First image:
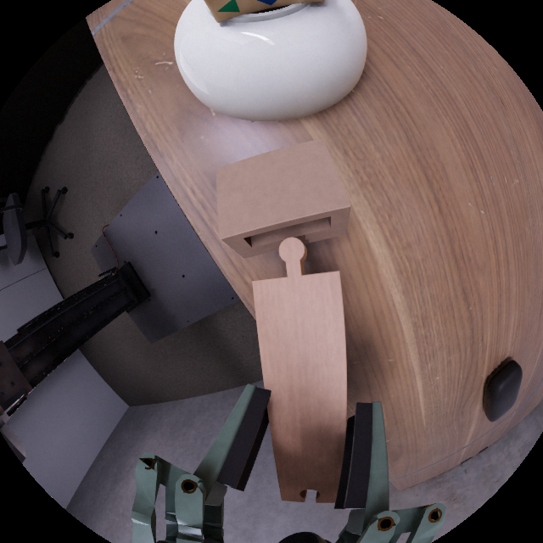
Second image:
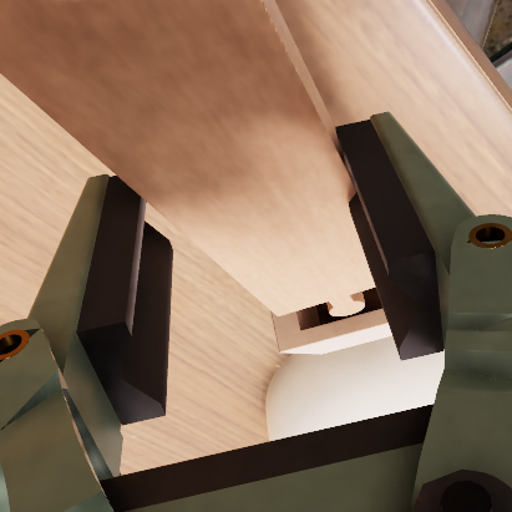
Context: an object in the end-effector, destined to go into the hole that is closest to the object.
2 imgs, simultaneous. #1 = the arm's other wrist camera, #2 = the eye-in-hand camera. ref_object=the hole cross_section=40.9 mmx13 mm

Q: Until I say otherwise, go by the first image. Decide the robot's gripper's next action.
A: Swing the object's back end 5.1 degrees right and 11.9 degrees toward the camera, pivoting on its leading end. Twist it 2.7 degrees clockwise, as seen from its back end. Move the object 0.0009 m left and 0.0013 m away from the camera. Then guide it straight in.
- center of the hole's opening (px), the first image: [288, 232]
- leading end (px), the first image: [292, 239]
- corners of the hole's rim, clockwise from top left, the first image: [243, 238], [330, 216], [330, 228], [252, 247]
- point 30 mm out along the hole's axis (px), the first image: [301, 295]
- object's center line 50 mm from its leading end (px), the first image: [303, 347]
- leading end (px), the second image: [347, 299]
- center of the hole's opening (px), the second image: [353, 295]
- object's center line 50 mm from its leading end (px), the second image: [303, 240]
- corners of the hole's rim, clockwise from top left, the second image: [292, 293], [408, 259], [418, 298], [300, 331]
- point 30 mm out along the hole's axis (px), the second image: [324, 286]
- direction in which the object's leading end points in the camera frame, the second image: [0.26, 0.37, 0.89]
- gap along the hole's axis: 0.0043 m
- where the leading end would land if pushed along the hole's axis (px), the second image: [351, 300]
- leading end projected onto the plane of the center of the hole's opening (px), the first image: [290, 231]

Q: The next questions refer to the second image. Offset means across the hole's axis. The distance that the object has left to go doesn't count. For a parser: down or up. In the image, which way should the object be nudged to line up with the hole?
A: up

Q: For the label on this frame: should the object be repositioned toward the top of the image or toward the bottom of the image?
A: Top
